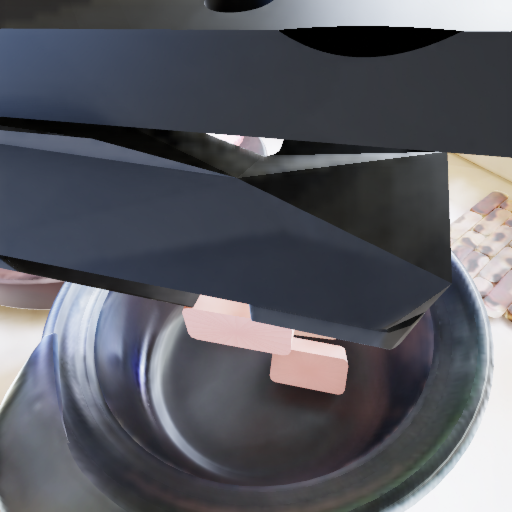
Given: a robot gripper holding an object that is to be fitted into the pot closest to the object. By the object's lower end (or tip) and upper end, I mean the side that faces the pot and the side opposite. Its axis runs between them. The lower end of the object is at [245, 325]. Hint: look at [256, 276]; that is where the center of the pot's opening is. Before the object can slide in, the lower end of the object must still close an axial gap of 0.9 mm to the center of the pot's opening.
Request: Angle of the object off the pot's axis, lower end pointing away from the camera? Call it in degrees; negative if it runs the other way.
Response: -1
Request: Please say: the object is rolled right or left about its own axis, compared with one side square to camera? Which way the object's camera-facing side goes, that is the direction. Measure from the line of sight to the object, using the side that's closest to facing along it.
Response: left
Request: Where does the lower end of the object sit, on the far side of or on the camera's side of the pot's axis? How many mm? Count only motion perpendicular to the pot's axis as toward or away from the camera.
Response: camera's side, 26.9 mm
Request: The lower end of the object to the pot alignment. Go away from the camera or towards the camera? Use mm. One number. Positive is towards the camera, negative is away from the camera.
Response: -26.9
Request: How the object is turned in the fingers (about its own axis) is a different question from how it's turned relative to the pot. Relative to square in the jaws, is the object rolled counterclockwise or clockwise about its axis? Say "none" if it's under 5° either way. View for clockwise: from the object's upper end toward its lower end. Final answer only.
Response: none
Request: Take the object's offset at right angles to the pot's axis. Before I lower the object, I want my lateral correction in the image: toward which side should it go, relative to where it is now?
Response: The right.
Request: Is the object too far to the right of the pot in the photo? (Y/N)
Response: N
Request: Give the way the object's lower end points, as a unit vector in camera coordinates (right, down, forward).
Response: [0.03, 0.74, 0.68]
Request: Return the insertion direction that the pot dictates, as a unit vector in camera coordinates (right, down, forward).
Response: [0.04, 0.72, 0.69]
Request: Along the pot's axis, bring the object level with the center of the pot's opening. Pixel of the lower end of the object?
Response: [245, 326]
